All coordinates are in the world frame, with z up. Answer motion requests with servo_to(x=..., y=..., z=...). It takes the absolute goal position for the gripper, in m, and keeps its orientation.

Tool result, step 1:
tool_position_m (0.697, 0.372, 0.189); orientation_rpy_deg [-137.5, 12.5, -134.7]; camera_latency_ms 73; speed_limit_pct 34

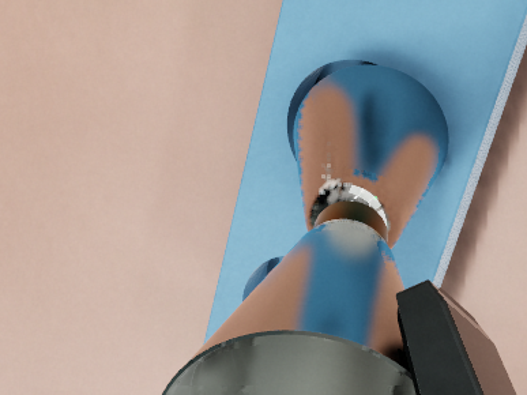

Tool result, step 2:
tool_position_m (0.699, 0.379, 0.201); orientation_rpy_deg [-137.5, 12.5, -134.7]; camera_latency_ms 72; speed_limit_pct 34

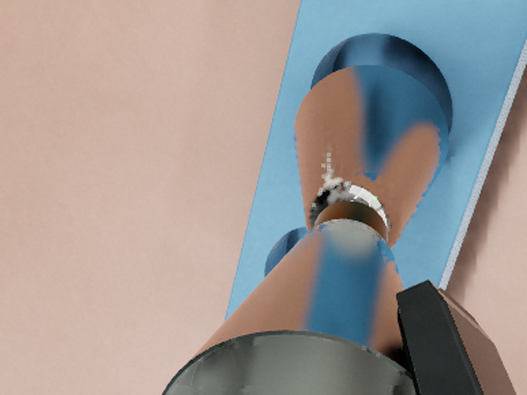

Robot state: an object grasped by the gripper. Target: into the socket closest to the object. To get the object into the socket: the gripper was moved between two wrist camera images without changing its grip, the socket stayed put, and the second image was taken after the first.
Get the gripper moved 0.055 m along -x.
servo_to(x=0.644, y=0.379, z=0.201)
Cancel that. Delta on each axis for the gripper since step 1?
(0.002, 0.007, 0.012)
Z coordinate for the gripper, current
0.201
